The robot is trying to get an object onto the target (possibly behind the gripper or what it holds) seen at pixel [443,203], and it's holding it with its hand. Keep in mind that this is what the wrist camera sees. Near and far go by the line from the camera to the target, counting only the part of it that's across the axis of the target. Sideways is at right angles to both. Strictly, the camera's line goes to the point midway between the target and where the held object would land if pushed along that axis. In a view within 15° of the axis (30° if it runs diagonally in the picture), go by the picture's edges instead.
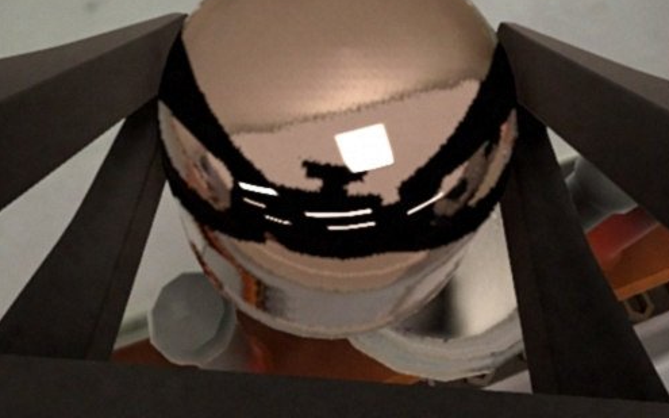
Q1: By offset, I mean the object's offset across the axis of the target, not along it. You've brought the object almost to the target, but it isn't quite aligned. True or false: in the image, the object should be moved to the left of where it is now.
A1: False
